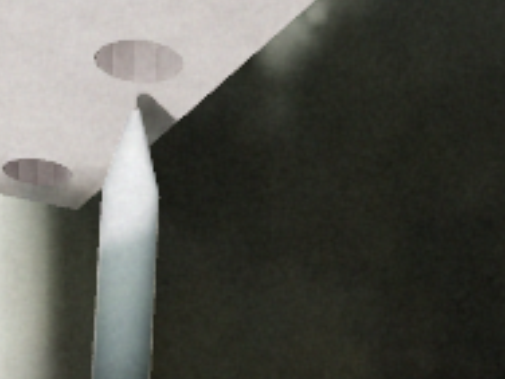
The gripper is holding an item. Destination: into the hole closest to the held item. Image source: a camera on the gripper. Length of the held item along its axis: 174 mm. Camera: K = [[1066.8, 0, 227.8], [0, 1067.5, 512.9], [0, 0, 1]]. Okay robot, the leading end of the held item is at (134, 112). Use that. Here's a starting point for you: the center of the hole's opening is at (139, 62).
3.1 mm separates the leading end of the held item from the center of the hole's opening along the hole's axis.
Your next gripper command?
Swing the item's back end 6.6° to the far side, pivoting on its leading end. Move the item 3.5 mm to the near side. Then guide it straight in.

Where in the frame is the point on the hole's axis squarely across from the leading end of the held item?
(137, 95)

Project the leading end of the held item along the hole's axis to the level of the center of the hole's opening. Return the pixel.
(136, 80)
